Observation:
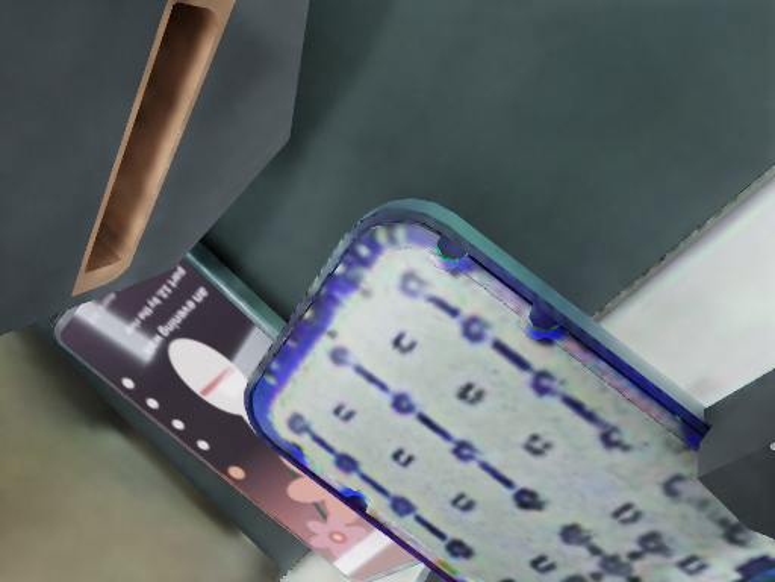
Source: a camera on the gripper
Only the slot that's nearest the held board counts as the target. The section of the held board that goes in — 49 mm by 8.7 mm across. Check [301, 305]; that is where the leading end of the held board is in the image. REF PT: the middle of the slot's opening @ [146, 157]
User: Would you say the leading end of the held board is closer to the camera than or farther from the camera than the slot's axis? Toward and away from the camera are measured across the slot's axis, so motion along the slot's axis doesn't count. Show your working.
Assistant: Leading end at [301, 305], slot at [146, 157]
Gap along the axis ≈ 34.5 mm
Pushed straight in, it lands at [138, 153]
Its miss has a component of 9.0 px closer to the camera
Scale that way ≈ 4.03 px/mm
Offset = 9.0 / 4.03 = 2.2 mm
Answer: Closer
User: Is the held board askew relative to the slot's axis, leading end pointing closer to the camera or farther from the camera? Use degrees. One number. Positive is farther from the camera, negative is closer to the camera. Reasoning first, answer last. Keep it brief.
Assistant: If it were straight, the held board would be seen about 79° from end-on
It's seen about 84° from end-on
Its tail end leans 84 - 79 = 5° farther from the camera, so its leading end points closer to the camera
Answer: -5
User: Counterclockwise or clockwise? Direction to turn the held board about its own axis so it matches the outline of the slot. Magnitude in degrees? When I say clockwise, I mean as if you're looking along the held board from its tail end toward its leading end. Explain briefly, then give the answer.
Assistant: Across its leading end, its midline runs from [248, 385] to [369, 200]
Matched to the slot, that would run from [250, 382] to [368, 202]
So it's rolled about 2° clockwise
Answer: Counterclockwise, 2°
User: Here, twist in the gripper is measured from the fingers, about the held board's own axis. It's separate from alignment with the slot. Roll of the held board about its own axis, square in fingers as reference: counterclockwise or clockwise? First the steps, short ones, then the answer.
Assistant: Across its leading end, its midline runs from [248, 385] to [369, 200]
Square in the fingers, that would run from [257, 375] to [361, 207]
So it's rolled about 8° clockwise
Answer: Clockwise
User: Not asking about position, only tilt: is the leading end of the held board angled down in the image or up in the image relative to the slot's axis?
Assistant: Down
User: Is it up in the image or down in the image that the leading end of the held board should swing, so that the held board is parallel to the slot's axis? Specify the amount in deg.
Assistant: Up, 6°
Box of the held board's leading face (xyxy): [237, 201, 372, 395]
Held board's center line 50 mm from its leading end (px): [570, 507]
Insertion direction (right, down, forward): [-0.74, -0.67, 0.09]
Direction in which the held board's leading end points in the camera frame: [-0.80, -0.60, -0.02]
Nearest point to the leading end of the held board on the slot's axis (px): [304, 305]
